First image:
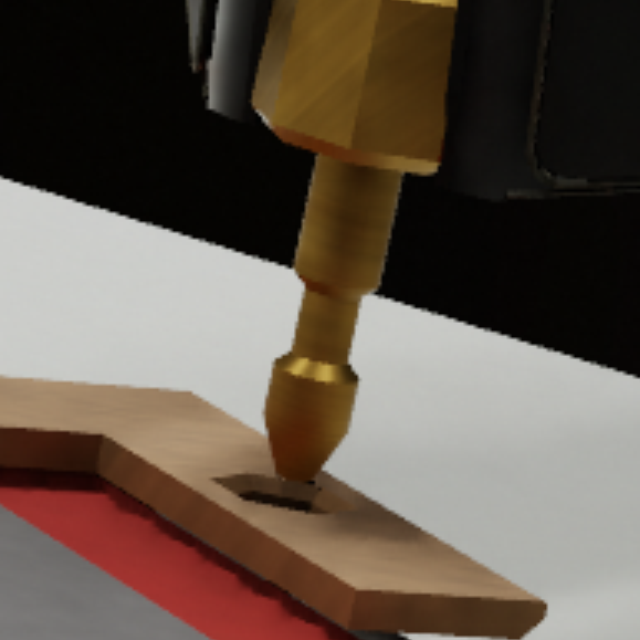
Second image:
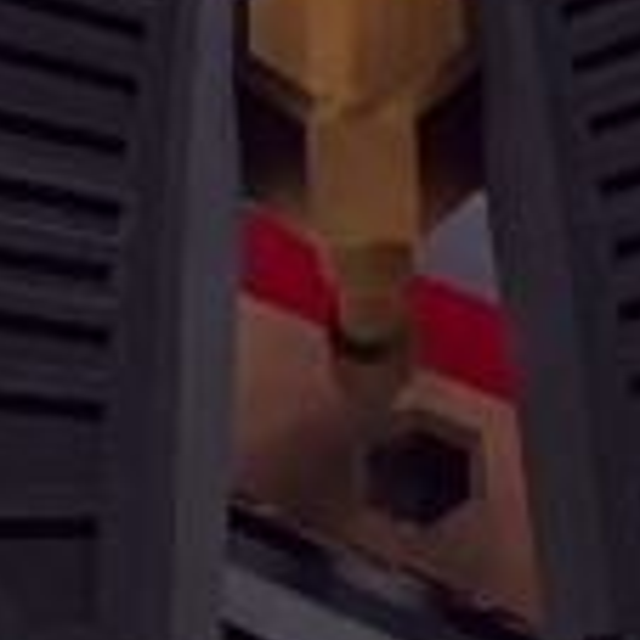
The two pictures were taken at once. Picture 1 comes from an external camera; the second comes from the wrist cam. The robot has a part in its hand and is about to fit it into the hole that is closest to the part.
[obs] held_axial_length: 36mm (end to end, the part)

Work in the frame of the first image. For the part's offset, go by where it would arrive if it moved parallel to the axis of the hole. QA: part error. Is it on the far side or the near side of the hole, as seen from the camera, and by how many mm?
Near side, 4.8 mm

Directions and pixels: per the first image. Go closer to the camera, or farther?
Farther.
